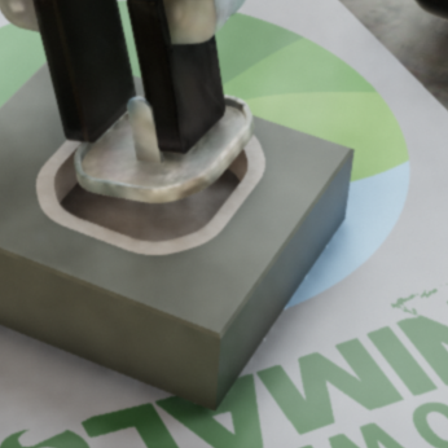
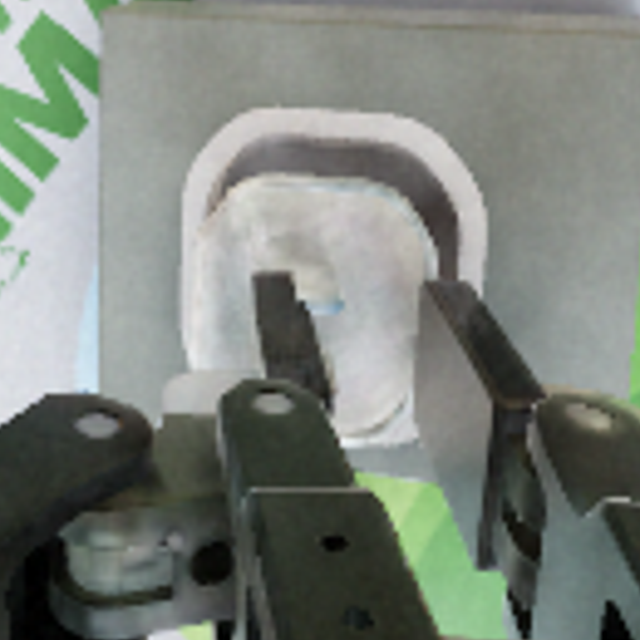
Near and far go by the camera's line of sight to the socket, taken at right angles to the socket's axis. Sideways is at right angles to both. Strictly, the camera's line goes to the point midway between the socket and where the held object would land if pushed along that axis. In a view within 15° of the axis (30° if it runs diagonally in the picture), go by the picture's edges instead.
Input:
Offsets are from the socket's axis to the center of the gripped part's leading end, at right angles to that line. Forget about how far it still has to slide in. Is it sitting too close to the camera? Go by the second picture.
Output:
No

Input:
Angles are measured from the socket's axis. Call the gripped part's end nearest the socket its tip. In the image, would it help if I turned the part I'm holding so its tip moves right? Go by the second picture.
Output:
Yes

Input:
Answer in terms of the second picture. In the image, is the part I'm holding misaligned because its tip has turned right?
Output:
No

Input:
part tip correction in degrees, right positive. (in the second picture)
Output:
13
